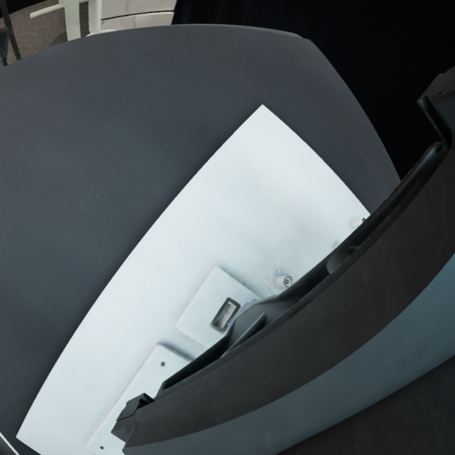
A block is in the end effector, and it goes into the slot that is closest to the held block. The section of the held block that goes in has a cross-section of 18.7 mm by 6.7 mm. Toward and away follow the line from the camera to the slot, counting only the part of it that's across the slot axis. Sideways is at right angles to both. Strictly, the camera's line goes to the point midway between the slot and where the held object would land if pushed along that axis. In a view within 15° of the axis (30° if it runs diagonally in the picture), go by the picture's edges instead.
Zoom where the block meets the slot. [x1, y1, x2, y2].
[180, 260, 280, 360]
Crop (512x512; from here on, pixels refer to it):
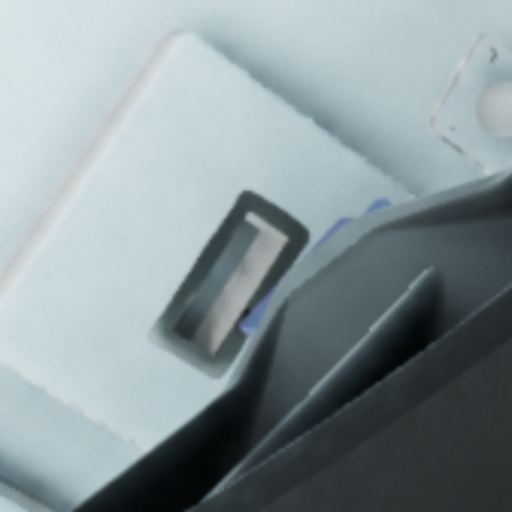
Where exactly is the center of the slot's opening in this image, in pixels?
(232, 284)
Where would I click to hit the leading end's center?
(307, 289)
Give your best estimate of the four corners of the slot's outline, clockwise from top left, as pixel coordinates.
(249, 209), (291, 238), (215, 358), (170, 331)
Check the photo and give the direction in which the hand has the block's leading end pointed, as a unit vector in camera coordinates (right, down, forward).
[-0.36, 0.30, 0.88]
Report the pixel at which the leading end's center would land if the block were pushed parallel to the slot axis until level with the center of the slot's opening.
(254, 269)
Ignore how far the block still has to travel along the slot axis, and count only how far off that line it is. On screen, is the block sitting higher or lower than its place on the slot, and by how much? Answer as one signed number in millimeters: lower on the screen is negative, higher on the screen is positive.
+3 mm
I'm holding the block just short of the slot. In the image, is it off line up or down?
up
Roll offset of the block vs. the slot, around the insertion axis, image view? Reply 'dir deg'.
cw 14
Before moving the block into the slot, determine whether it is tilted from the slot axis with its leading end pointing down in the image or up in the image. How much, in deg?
Down, 6°
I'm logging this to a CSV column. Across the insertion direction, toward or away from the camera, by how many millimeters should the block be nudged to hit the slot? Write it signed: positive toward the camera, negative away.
2
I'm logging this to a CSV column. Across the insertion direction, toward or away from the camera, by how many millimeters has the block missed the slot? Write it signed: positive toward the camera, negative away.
-2
